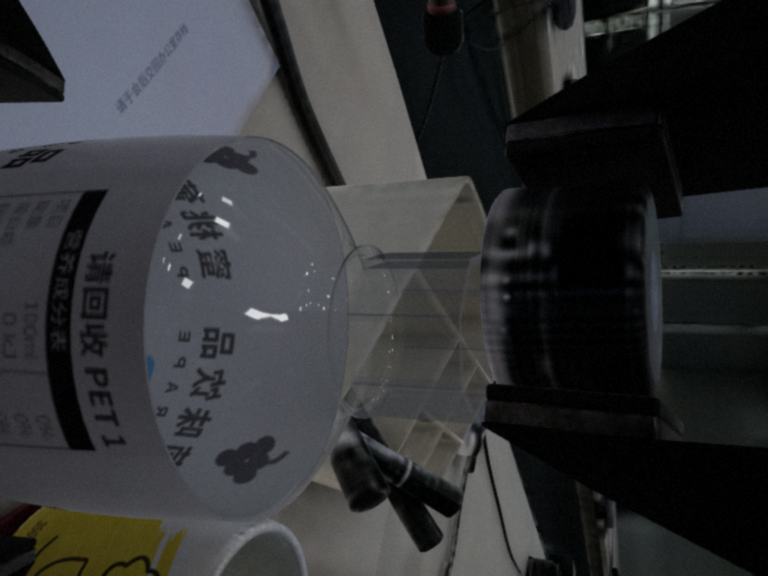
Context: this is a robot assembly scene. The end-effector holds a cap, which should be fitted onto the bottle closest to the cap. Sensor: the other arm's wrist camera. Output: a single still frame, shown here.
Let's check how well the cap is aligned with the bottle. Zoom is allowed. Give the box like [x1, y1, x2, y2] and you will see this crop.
[378, 70, 768, 460]
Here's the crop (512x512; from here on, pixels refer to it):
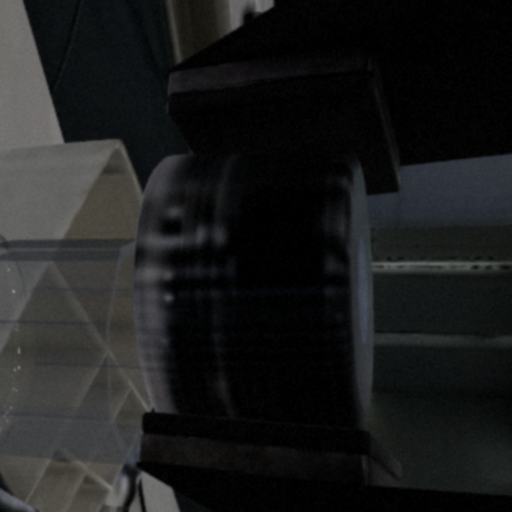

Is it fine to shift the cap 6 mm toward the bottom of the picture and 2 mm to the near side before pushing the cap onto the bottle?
No. Swing the cap's rear end 6° to the far side, pivoting on its leading end. Then make that move, and push it straight on.

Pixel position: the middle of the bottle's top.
(134, 348)

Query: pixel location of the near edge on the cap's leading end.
(131, 289)

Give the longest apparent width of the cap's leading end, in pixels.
276 px

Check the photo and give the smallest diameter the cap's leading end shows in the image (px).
77 px

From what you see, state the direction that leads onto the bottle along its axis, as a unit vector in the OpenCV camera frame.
[-0.93, -0.01, 0.36]

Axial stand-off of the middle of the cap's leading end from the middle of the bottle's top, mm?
4 mm

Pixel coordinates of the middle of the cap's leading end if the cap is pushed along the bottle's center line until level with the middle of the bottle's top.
(138, 294)

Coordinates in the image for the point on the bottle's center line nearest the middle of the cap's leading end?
(172, 349)

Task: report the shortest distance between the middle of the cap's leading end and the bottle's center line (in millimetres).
7 mm
